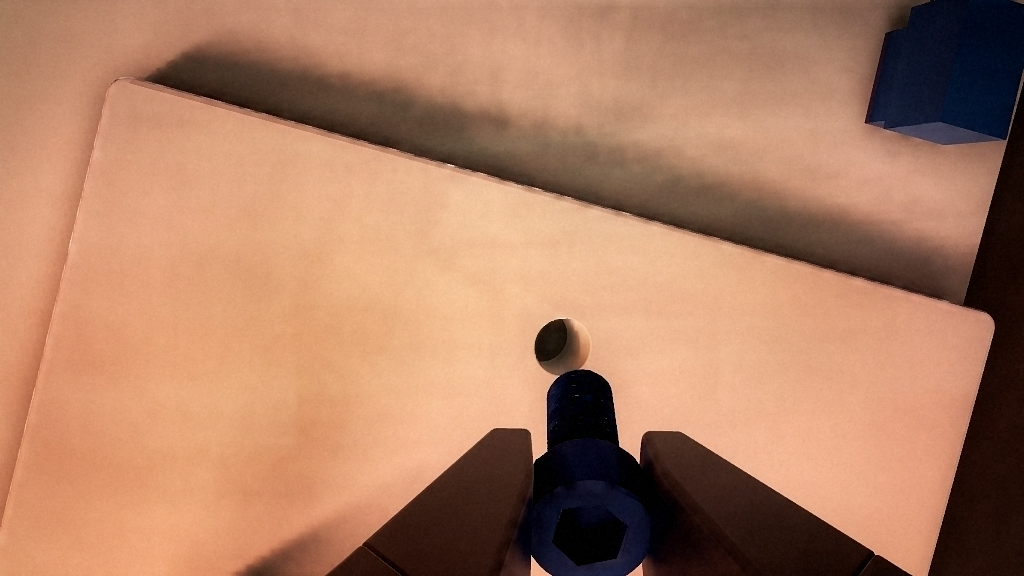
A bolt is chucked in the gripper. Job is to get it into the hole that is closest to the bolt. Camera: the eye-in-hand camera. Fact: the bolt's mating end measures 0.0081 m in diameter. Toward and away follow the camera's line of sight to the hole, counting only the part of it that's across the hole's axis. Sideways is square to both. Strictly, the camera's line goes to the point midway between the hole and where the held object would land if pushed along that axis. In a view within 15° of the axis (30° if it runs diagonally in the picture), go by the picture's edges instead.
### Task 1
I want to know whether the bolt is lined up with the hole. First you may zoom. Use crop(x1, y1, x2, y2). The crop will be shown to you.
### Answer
crop(300, 100, 740, 540)
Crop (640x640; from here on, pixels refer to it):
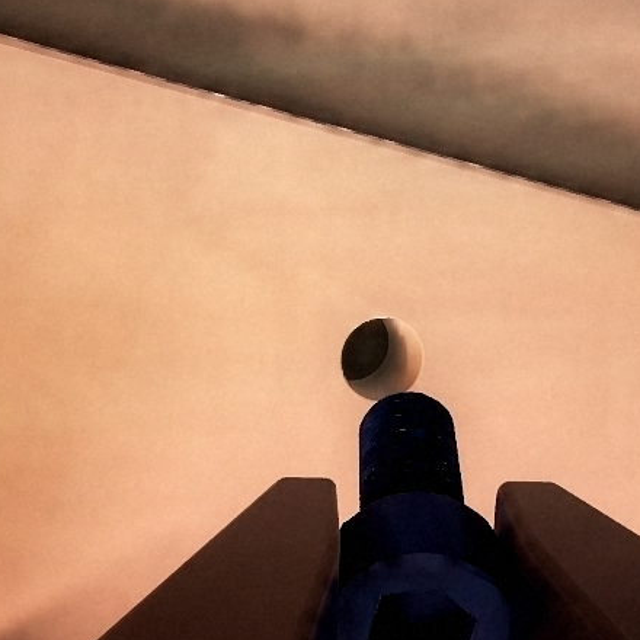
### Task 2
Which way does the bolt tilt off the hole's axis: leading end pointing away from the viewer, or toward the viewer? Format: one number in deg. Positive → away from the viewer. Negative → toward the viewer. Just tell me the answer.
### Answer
2
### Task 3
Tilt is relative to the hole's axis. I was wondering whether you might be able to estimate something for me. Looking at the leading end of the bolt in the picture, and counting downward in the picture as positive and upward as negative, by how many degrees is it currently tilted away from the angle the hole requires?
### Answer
-22°
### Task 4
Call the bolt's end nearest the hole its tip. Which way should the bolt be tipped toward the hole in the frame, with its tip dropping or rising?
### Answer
dropping
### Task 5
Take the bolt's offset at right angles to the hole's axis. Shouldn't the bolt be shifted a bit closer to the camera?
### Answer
No
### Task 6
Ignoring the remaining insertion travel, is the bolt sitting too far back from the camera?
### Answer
No.
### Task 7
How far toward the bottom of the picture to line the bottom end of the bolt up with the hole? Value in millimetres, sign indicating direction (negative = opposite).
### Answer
-4.6
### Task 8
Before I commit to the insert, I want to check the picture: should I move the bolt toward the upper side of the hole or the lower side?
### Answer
Move it toward the upper side in the picture.
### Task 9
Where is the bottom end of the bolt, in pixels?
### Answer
[406, 431]
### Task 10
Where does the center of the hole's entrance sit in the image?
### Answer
[382, 359]
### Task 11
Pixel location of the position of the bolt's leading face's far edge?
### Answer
[445, 455]
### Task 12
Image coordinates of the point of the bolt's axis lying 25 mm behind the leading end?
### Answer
[418, 603]
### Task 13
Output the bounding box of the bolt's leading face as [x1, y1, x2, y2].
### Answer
[358, 388, 454, 473]
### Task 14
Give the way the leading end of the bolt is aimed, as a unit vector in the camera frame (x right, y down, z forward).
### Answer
[0.03, -0.38, 0.92]
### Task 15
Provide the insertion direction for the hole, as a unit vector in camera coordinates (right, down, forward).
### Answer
[-0.21, -0.08, 0.97]
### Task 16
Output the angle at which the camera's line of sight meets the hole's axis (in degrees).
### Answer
17°
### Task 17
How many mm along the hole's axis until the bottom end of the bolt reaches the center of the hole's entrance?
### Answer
36.6 mm
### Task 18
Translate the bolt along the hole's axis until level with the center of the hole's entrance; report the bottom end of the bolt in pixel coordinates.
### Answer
[315, 368]
